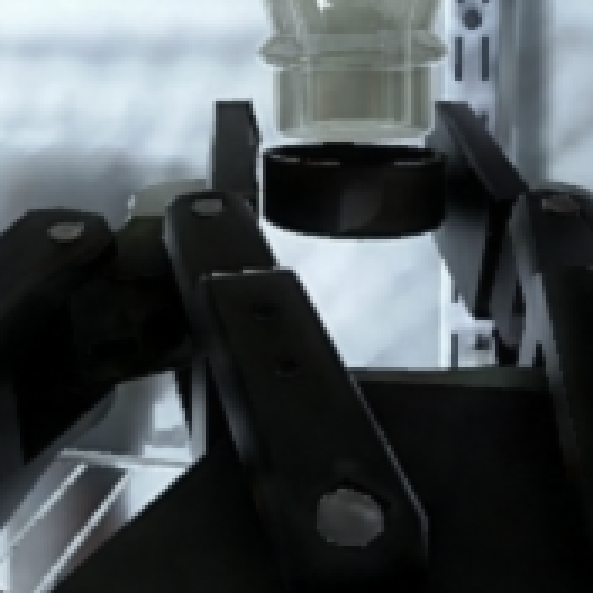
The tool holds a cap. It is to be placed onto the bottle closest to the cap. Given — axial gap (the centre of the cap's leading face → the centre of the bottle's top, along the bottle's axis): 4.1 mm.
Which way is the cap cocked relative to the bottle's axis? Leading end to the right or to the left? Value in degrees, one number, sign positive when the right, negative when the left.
1
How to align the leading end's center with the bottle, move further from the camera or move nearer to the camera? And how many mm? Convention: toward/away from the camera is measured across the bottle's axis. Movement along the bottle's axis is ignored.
Unclear from this view: somewhere between 19 mm nearer and 1 mm further. A closer look or another angle would help.
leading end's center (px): (353, 152)
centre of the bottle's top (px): (351, 133)
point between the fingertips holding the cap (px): (337, 146)
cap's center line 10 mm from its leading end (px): (352, 212)
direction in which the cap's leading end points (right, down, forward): [0.00, -0.99, -0.12]
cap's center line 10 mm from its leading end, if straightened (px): (353, 212)
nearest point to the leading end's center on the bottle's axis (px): (351, 159)
